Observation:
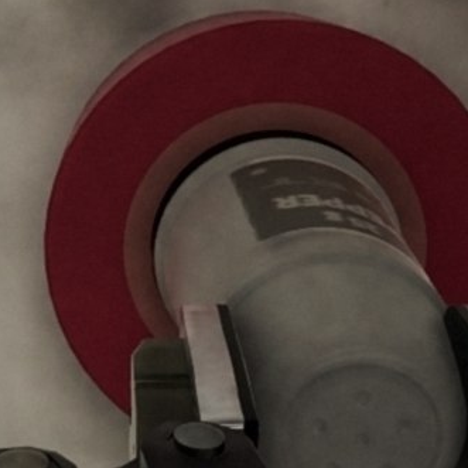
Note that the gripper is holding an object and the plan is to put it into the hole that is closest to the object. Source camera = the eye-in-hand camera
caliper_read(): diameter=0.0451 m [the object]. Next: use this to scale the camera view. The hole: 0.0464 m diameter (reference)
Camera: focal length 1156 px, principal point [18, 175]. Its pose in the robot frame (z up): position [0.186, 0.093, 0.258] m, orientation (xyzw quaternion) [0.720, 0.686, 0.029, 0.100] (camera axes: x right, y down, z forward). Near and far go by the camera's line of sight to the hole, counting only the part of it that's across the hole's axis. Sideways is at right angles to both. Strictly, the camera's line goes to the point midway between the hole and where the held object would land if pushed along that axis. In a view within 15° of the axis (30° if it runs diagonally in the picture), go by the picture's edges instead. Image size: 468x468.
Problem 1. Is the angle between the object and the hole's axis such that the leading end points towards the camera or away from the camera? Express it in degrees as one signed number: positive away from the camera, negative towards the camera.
-4.3
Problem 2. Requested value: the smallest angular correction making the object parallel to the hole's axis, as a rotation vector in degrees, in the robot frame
[1, -4, 0]
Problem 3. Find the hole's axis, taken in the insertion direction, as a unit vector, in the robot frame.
[0.00, 0.00, -1.00]
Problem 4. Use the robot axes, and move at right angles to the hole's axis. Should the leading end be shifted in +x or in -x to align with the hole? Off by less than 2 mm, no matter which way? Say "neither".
neither
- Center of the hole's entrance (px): [273, 250]
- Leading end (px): [275, 254]
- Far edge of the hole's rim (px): [325, 356]
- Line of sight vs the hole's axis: 15.8°
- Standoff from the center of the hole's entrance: 3.4 mm
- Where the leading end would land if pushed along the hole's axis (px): [273, 250]
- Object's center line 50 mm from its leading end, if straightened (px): [318, 341]
